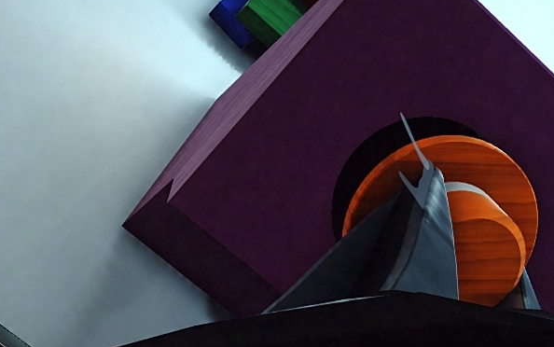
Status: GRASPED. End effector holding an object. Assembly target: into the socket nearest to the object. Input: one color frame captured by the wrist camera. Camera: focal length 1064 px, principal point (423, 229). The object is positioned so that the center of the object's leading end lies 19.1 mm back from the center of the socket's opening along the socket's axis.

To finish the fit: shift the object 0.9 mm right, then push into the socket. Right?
Not yet. Tilt the object's rear end 8° left and 12° up in the image, pivoting on its leading end. Then make that move, and push it straight in.
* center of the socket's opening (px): (425, 210)
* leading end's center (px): (439, 230)
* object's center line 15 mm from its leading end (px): (468, 265)
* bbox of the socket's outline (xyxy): [332, 117, 515, 300]
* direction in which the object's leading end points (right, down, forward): [-0.31, -0.40, 0.86]
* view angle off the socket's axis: 15°
